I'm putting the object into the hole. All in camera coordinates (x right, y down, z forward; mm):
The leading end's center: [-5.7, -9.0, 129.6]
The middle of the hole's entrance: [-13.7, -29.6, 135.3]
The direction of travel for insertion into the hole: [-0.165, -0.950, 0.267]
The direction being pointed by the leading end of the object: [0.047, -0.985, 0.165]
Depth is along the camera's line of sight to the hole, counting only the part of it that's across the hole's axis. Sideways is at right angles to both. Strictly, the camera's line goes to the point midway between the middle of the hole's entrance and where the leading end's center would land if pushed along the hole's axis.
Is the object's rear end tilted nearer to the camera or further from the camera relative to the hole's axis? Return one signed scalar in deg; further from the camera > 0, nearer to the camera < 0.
6

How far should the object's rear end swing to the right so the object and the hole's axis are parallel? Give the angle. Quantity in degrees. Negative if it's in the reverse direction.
12

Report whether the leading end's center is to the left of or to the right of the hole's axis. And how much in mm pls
right, 4.4 mm
